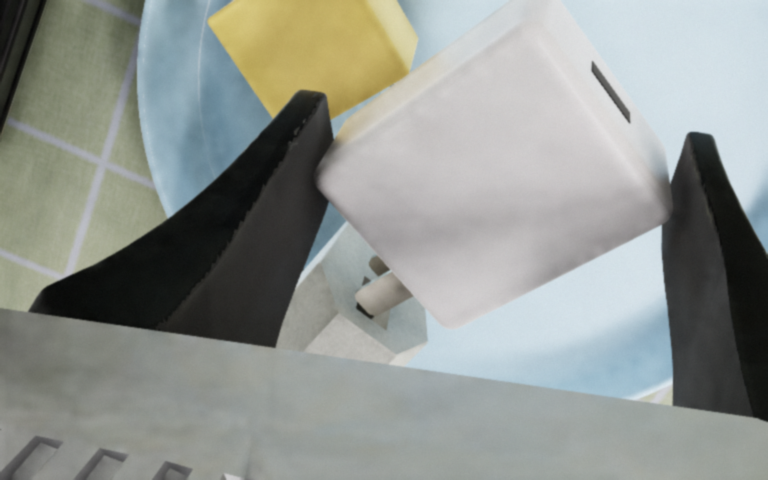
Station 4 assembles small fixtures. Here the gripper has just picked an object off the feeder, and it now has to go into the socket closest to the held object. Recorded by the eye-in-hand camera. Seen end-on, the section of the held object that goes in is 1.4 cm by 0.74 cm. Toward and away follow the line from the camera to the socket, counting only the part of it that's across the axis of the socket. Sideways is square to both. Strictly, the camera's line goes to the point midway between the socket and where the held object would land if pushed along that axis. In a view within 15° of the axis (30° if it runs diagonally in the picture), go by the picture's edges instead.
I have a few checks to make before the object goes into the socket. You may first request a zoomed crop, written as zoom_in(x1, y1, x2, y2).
zoom_in(250, 100, 590, 440)
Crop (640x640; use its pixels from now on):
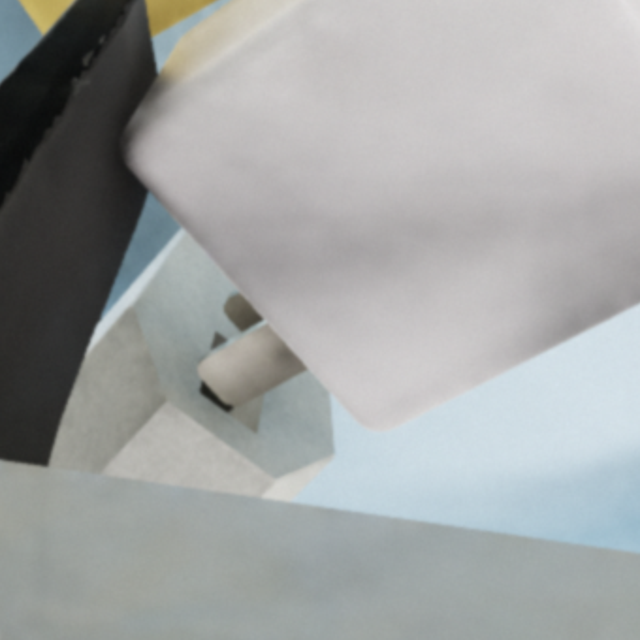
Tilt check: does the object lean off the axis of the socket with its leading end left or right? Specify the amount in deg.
14° left
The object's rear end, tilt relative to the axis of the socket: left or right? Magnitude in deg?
14° right
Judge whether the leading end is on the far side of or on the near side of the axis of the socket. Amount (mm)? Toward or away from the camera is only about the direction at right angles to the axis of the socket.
4.6 mm to the near side
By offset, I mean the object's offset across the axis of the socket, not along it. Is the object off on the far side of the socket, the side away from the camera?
No
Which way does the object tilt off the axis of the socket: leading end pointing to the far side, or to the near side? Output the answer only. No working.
Far side
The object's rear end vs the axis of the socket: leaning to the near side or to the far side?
Near side
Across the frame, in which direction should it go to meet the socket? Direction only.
right
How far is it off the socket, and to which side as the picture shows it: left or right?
3.1 mm to the left
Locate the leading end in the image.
x=225, y=354
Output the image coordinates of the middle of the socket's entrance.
x=235, y=380
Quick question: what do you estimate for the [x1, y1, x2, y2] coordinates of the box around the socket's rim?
[199, 330, 269, 434]
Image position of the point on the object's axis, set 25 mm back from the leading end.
x=391, y=257
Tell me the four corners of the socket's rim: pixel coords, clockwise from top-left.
x=215, y=330, x=269, y=370, x=256, y=434, x=199, y=392
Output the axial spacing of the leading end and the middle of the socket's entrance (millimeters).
4.0
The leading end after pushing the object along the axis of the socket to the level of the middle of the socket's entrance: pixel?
x=204, y=376
